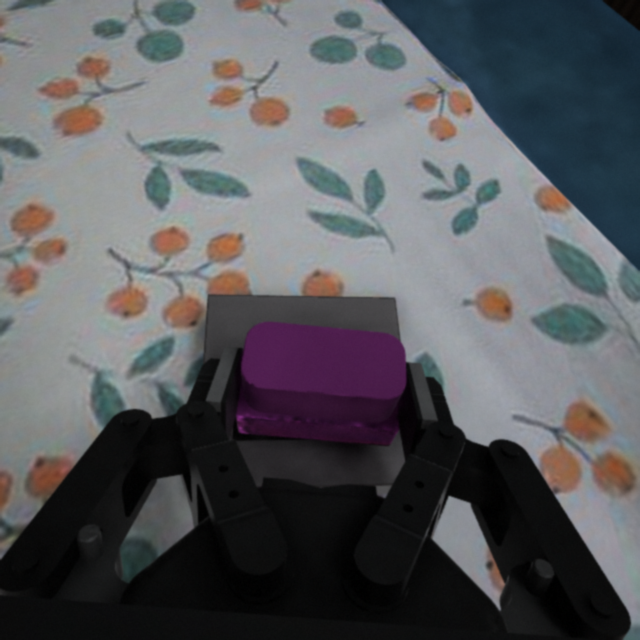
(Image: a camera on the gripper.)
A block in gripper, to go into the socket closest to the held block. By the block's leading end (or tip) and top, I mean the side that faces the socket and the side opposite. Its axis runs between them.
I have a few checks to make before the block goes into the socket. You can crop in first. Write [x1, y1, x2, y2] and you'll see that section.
[210, 250, 540, 580]
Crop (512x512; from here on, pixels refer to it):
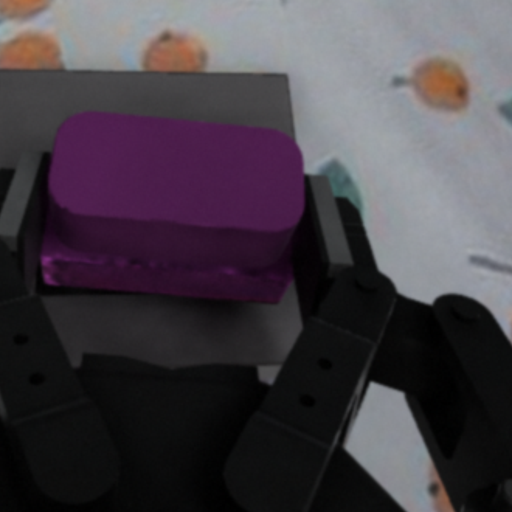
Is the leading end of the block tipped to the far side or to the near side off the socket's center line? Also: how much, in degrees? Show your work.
Leading end at (166, 239)
30 mm back along its center line: (174, 190)
If it were straight, that would be at (178, 202)
The difference has a component of 10.8 px to the far side
At about 3.8 px/mm, that's 10.8 / 3.8 = 2.8 mm
Its top leans asin(2.8 / 30) = 5° that way, so its leading end points to the near side
Answer: Near side, 5°
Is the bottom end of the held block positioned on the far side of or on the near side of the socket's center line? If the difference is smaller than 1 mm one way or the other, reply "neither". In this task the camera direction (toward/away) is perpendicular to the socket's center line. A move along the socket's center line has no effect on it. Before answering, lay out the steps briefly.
Leading end at (166, 239), socket at (151, 233)
Gap along the axis ≈ 4.9 mm
Pushed straight in, it lands at (164, 244)
Its miss has a component of 6.3 px to the near side
Scale that way ≈ 3.37 px/mm
Offset = 6.3 / 3.37 = 1.9 mm
Answer: Near side
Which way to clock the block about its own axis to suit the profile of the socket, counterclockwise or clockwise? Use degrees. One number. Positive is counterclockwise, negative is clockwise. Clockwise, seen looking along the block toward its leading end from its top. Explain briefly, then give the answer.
Across its leading end, its midline runs from (52, 228) to (279, 249)
Matched to the socket, that would run from (50, 240) to (278, 237)
So it's rolled about 7° clockwise
Answer: 7
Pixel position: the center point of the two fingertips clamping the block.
(172, 195)
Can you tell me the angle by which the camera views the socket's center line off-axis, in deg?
18°
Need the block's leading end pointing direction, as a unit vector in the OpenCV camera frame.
[-0.08, 0.54, 0.84]
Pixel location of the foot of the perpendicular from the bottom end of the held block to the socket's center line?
(153, 228)
